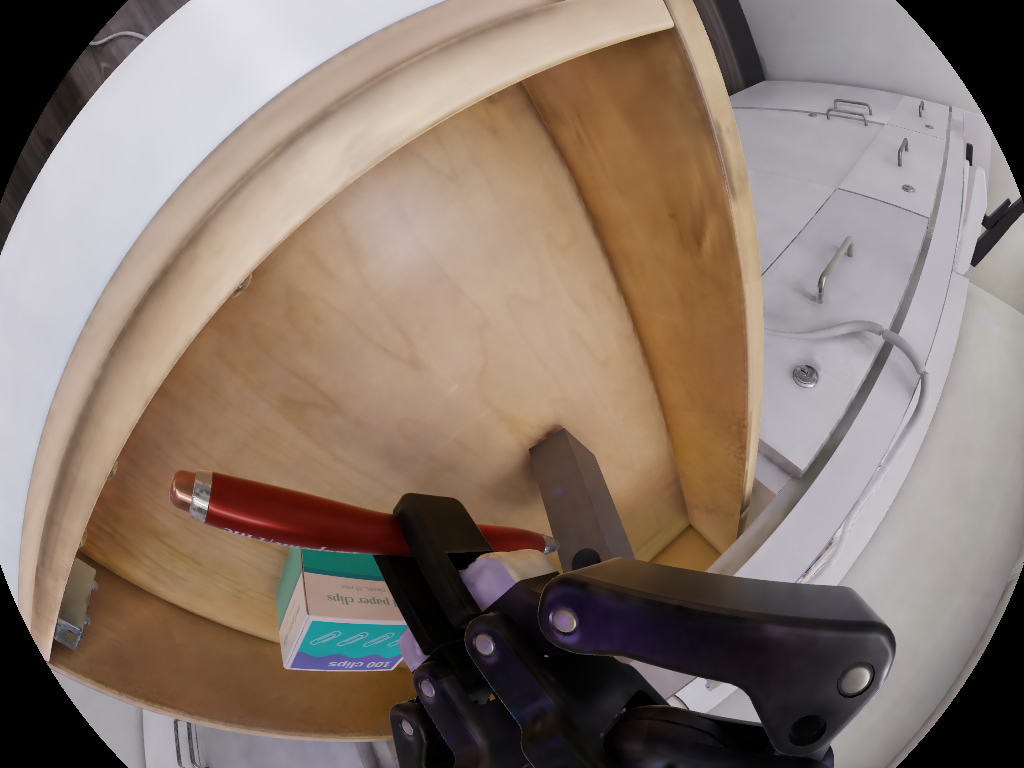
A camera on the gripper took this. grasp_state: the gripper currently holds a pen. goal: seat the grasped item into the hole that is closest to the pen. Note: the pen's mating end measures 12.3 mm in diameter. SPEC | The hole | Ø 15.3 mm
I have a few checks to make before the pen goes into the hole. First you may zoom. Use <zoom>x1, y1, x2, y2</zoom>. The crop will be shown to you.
<zoom>490, 470, 630, 610</zoom>
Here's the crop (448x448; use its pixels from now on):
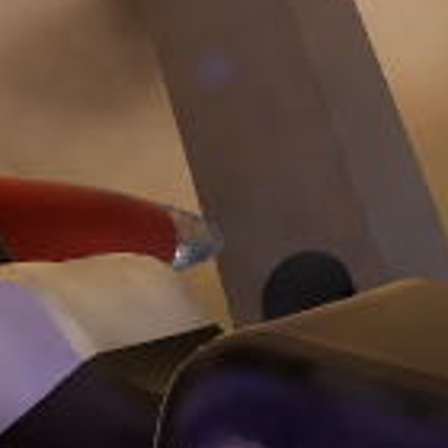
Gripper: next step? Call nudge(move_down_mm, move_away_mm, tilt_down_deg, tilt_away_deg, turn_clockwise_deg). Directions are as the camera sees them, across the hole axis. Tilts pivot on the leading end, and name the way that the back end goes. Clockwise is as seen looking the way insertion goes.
nudge(3.5, -2.2, -10, 1, 0)
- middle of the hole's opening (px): (307, 300)
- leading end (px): (211, 241)
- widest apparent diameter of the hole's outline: 102 px
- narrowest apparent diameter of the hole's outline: 91 px
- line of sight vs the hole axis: 26°
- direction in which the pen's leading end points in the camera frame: [0.61, 0.35, 0.71]
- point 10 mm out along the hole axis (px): (277, 290)
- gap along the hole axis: 27.8 mm
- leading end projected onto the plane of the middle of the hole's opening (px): (302, 274)
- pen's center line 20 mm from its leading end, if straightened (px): (127, 210)
